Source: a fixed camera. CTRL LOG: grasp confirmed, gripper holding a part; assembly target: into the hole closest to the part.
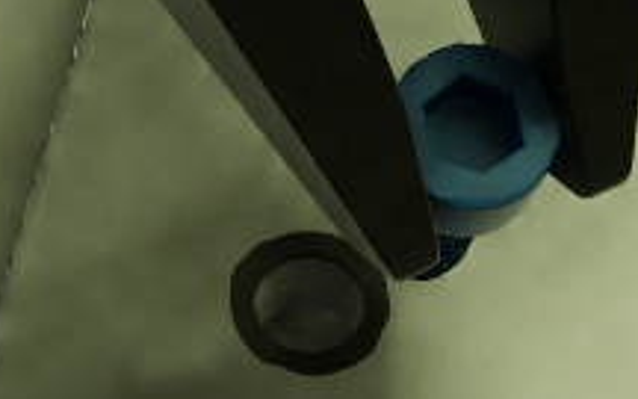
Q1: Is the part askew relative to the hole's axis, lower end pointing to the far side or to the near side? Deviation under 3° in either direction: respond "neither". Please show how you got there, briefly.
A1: Lower end at (416,231)
20 mm back along its center line: (456,157)
If it were straight, that would be at (428,113)
The difference has a component of 38.5 px to the near side
At about 11.86 px/mm, that's 38.5 / 11.86 = 3.2 mm
Its upper end leans asin(3.2 / 20) = 9° that way, so its lower end points to the far side
Answer: Far side

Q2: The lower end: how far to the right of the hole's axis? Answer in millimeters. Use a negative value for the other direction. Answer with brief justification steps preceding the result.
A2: Lower end at (416,231), hole at (309,302)
Gap along the axis ≈ 12.3 mm
Pushed straight in, it lands at (410,299)
Its miss has a component of 100.2 px right
Scale that way ≈ 12.51 px/mm
Offset = 100.2 / 12.51 = 8.0 mm
Answer: 8.0

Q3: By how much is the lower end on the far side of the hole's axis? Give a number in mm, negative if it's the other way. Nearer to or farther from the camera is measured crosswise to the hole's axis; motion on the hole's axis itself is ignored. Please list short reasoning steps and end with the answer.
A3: Lower end at (416,231), hole at (309,302)
Gap along the axis ≈ 12.3 mm
Pushed straight in, it lands at (410,299)
Its miss has a component of 10.9 px to the far side
Scale that way ≈ 11.3 px/mm
Offset = 10.9 / 11.3 = 1.0 mm
Answer: 1.0
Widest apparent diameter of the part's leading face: 107 px
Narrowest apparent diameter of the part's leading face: 100 px
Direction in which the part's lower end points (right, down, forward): [-0.14, 0.21, 0.97]
